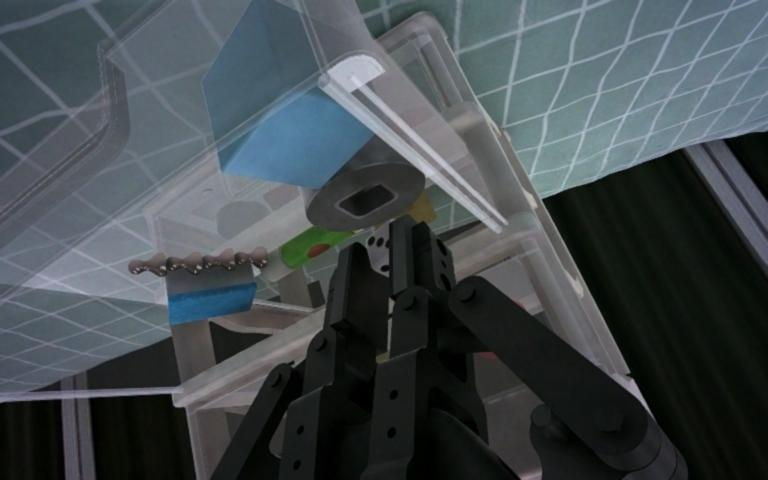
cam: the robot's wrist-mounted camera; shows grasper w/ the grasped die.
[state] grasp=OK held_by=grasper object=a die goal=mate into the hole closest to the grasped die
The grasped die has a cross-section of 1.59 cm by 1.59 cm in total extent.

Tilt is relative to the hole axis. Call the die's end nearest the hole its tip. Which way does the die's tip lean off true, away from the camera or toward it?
Away
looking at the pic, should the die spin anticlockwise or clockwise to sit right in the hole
clockwise
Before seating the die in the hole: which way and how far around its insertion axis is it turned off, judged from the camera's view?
counterclockwise 13°
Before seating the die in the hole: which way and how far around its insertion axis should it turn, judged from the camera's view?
clockwise 13°
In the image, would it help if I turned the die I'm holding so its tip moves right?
No
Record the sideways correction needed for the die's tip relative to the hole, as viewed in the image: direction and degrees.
Left, 3°
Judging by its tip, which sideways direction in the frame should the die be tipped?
Left
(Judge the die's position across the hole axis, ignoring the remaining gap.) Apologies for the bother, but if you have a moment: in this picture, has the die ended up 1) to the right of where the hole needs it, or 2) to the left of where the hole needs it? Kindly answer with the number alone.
1
